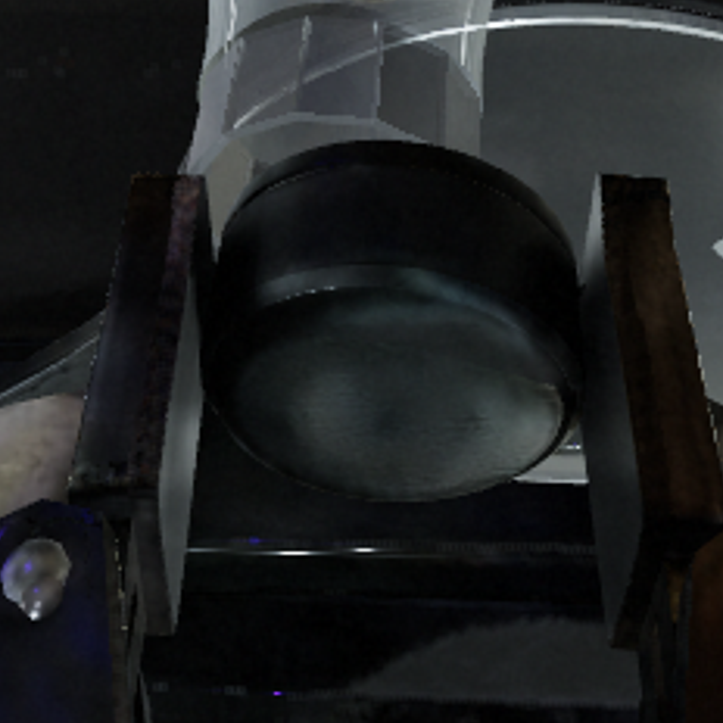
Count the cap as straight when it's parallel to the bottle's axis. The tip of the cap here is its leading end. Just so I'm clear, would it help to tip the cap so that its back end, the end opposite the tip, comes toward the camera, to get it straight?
No
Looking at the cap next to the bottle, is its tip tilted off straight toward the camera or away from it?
Its tip is tilted off away from the camera.
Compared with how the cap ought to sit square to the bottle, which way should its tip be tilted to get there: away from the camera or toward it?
Toward it
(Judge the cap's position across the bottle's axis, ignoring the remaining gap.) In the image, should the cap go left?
Yes
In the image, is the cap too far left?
No
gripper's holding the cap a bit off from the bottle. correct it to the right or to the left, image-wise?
to the left
